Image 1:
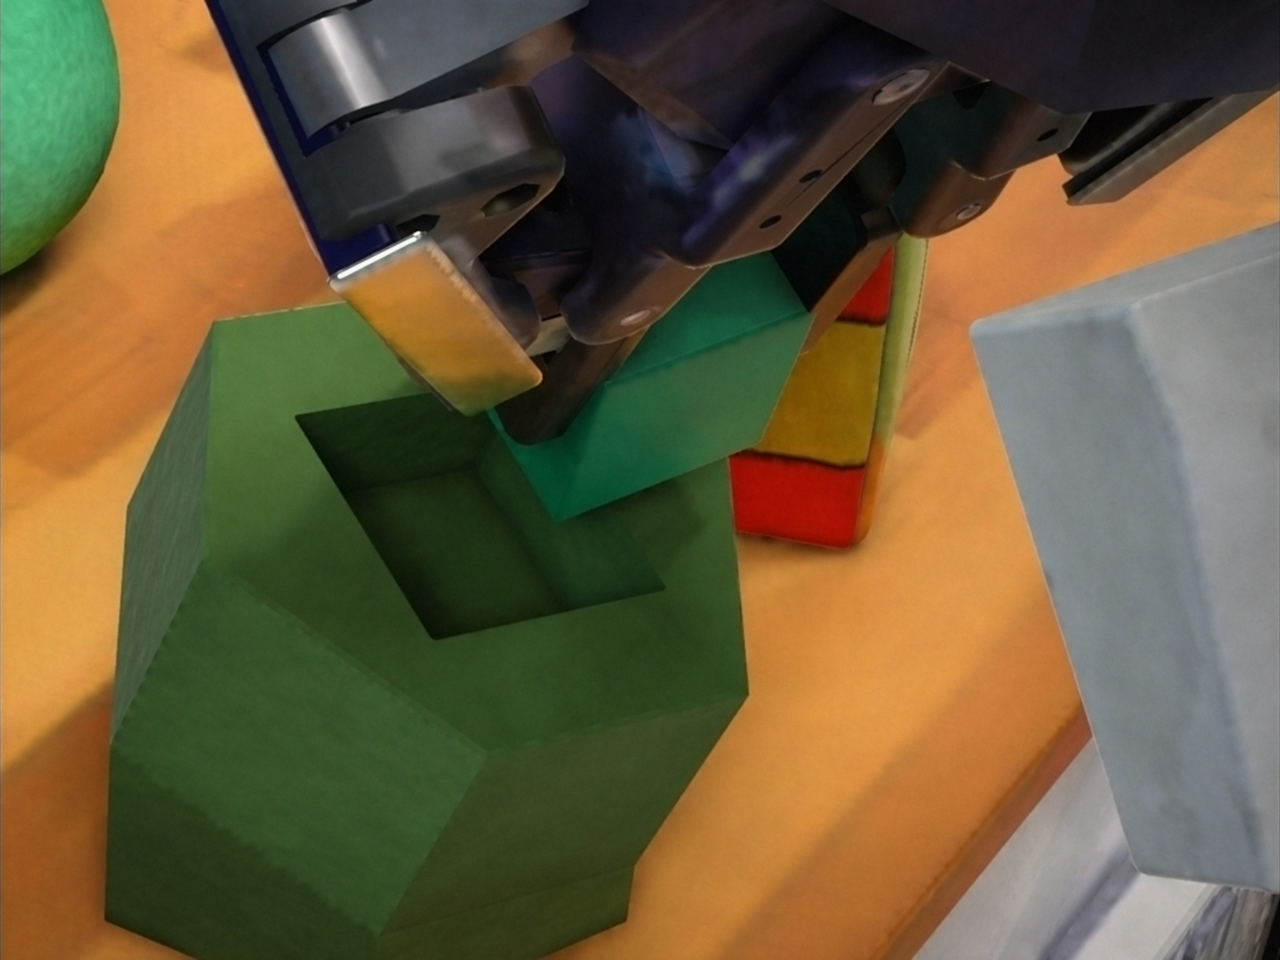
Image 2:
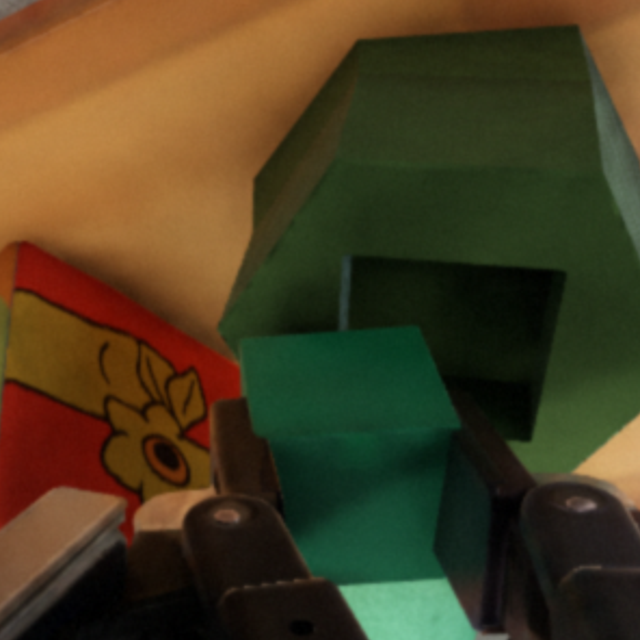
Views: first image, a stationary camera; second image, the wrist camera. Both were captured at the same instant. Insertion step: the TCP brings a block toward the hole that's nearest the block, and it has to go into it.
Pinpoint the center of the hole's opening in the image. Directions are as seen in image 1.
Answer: (481, 503)

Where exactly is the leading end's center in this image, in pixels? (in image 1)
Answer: (599, 389)

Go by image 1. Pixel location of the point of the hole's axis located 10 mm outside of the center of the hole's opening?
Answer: (512, 447)

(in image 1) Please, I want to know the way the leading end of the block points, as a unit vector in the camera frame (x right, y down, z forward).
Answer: [-0.21, 0.53, 0.82]

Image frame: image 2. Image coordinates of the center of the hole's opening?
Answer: (440, 352)

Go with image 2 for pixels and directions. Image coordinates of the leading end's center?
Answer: (326, 405)

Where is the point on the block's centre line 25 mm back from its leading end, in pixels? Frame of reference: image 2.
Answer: (350, 496)

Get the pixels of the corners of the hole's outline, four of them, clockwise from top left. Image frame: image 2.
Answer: (342, 254), (567, 270), (531, 442), (333, 421)

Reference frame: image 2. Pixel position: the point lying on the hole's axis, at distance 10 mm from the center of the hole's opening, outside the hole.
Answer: (437, 387)

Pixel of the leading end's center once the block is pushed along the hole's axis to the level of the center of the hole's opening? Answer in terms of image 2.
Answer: (333, 374)

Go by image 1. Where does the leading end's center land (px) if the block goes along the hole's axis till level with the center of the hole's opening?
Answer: (570, 438)

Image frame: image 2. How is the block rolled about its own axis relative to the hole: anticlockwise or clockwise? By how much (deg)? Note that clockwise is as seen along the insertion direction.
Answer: Anticlockwise, 1°

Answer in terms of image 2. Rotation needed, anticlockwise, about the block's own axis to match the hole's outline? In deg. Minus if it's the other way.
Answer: -1

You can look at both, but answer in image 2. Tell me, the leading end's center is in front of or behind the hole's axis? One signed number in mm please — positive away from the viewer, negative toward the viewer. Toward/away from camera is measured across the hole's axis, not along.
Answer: 7.8

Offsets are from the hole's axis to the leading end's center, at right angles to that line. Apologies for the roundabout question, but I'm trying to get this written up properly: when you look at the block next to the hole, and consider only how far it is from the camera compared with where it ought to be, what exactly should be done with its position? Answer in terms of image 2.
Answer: Move it closer to the camera

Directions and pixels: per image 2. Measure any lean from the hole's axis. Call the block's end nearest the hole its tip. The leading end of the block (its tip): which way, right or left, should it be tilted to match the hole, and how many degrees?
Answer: Right, 15°

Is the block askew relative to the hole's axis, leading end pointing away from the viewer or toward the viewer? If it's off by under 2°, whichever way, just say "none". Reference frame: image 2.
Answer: Away
